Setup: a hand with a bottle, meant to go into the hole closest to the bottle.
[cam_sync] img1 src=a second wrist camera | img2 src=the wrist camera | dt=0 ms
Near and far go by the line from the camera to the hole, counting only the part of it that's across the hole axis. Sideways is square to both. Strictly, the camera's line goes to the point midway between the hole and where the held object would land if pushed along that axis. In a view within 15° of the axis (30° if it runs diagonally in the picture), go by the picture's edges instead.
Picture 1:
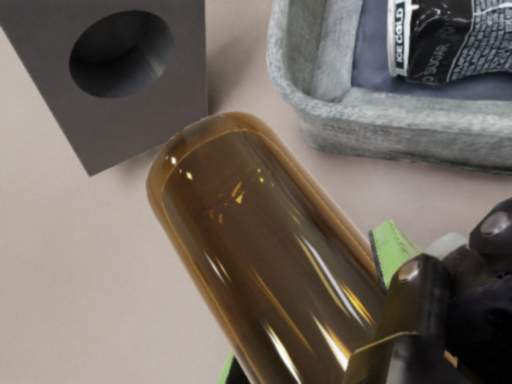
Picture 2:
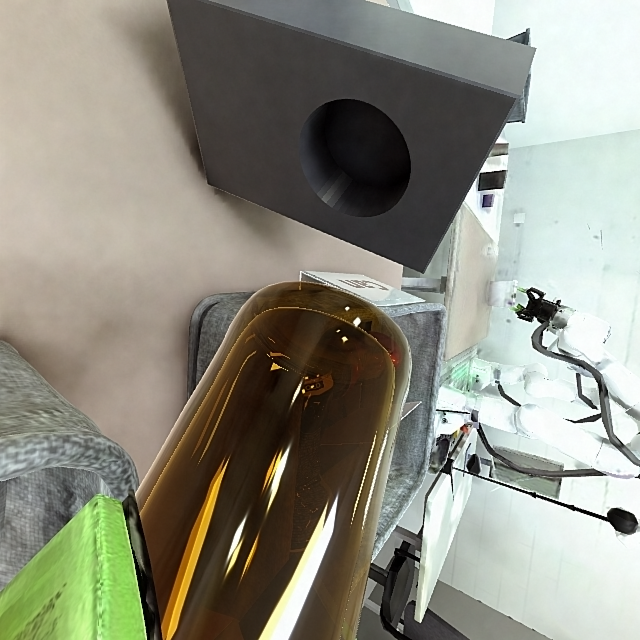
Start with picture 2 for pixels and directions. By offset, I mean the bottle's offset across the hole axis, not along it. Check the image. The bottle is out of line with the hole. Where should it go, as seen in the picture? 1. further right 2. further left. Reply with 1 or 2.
2
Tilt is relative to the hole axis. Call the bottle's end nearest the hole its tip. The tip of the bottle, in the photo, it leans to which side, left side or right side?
left
